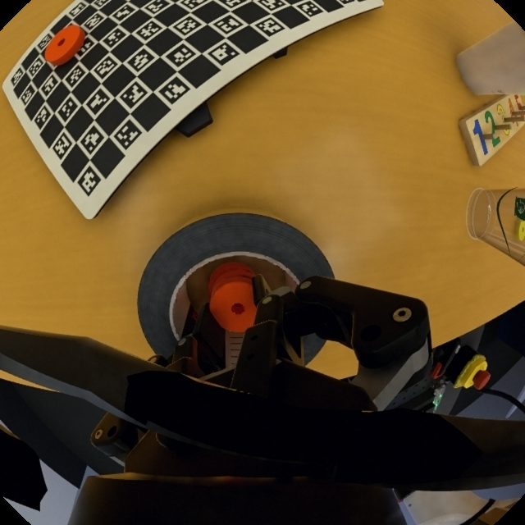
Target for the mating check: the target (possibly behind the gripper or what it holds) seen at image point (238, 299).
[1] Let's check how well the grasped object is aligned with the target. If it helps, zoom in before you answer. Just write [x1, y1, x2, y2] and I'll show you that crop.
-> [180, 240, 280, 340]
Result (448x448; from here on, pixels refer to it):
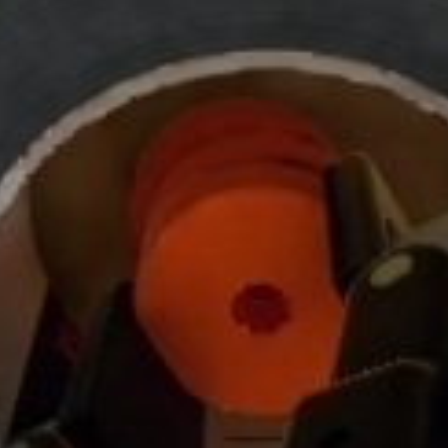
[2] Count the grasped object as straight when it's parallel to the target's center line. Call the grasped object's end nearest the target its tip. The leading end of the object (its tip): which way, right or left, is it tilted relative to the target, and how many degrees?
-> Right, 3°
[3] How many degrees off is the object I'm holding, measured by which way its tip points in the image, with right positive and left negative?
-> 3°
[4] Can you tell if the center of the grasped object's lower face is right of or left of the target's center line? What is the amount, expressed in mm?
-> 0 mm
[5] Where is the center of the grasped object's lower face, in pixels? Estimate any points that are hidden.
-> (263, 276)
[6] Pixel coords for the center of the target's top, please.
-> (262, 269)
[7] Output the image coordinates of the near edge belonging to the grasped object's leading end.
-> (251, 161)
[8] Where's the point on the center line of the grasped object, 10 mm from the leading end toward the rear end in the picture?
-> (262, 309)
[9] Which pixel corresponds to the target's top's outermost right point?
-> (383, 256)
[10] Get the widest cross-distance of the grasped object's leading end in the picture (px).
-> 244 px
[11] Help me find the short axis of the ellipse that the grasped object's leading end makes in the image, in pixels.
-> 219 px
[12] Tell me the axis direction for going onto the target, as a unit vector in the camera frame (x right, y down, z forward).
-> [-0.14, -0.30, 0.94]
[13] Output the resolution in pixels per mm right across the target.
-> 6.7
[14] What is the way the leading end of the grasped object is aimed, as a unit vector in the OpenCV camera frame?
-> [-0.08, -0.30, 0.95]
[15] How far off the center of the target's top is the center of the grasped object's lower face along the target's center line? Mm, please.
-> 3 mm
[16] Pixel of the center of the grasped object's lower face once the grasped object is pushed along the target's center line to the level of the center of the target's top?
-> (262, 268)
